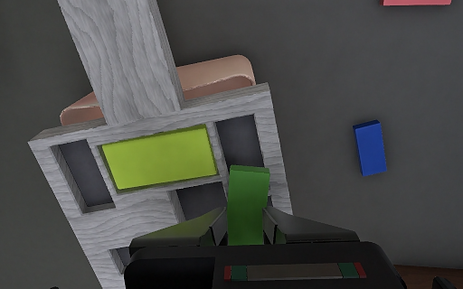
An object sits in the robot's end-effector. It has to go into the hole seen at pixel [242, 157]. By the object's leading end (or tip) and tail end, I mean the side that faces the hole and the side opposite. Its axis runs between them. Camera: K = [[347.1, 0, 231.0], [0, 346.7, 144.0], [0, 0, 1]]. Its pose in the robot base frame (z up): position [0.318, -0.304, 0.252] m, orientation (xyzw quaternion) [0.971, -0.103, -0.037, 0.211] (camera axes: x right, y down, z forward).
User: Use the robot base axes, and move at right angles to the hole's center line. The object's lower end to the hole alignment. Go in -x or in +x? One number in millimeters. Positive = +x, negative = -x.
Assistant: 1
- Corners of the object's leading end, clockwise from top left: [230, 164], [269, 167], [261, 244], [224, 241]
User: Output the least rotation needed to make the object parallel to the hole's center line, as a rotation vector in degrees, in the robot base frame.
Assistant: [8, 0, 0]
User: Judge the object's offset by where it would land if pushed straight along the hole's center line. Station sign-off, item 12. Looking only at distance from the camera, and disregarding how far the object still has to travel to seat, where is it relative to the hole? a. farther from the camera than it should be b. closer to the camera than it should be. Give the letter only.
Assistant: a
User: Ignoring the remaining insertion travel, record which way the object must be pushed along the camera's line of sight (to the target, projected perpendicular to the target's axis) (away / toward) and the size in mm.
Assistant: Toward, 17 mm
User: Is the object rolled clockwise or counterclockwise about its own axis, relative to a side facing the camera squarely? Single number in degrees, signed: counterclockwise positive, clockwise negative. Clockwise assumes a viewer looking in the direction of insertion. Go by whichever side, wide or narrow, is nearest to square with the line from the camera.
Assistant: -3
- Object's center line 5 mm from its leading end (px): [246, 210]
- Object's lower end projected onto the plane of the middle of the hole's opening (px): [246, 184]
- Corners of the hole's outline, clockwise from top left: [212, 122], [254, 113], [269, 189], [231, 195]
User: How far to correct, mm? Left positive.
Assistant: 2 mm
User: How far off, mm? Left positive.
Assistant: -2 mm
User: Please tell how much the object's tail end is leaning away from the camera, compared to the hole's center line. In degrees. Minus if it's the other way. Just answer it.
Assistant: -8
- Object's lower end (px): [246, 205]
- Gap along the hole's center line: 20 mm
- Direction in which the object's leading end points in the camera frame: [0.06, -0.29, 0.96]
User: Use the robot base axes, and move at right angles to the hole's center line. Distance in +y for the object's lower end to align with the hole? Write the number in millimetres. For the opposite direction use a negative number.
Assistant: 17
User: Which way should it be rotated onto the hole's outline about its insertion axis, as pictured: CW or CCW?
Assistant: CCW
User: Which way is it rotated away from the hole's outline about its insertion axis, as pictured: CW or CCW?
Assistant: CW
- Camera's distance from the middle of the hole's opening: 18.7 cm
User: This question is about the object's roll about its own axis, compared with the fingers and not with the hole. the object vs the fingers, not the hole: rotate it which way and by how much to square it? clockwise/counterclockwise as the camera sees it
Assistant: counterclockwise, 7°
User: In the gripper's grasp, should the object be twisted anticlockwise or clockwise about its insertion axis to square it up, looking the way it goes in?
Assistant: Anticlockwise
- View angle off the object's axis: 27°
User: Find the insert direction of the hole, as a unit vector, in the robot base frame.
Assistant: [0.00, 0.00, -1.00]
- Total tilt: 8°
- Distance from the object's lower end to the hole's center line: 17 mm
